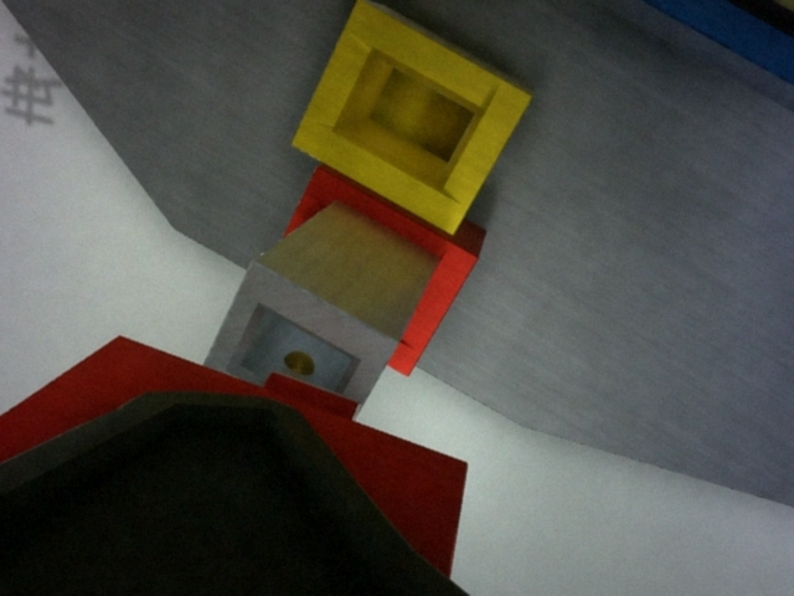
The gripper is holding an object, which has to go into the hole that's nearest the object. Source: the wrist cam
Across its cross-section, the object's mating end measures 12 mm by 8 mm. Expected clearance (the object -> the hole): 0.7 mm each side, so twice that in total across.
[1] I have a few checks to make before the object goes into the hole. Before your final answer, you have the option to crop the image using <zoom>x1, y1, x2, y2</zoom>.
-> <zoom>210, 170, 530, 490</zoom>
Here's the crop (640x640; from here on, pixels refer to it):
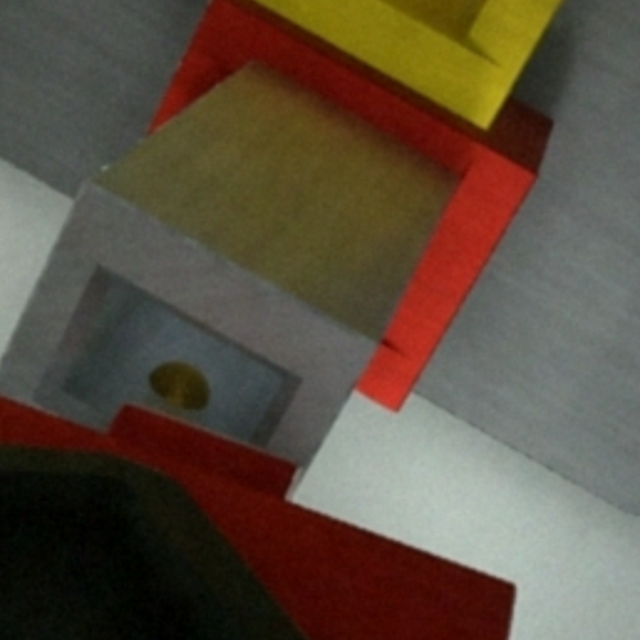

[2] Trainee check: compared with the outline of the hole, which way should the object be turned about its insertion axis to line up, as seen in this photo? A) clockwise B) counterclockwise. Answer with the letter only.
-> A

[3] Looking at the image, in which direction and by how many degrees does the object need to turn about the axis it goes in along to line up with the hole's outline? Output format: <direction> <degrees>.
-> clockwise 11

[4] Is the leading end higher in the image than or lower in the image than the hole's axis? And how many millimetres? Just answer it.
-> 4.4 mm lower

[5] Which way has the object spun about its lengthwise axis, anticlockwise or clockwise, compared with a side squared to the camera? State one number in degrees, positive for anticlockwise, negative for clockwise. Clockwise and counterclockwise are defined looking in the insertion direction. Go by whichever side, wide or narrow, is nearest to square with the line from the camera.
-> 14

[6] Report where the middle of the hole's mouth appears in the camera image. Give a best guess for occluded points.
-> [164, 390]

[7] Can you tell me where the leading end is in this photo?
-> [212, 457]

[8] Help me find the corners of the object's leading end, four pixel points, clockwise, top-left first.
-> [139, 392], [307, 453], [285, 521], [120, 461]

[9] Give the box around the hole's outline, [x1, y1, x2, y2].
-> [41, 274, 292, 502]

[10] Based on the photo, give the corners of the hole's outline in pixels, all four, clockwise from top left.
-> [102, 274], [292, 382], [224, 502], [41, 398]

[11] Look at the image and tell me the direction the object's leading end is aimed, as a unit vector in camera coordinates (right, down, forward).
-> [0.17, -0.30, 0.94]

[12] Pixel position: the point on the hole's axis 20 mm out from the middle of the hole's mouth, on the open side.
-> [52, 530]

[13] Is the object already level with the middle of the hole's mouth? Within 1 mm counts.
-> yes

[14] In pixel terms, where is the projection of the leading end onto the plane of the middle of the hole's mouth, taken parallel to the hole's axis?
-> [214, 454]
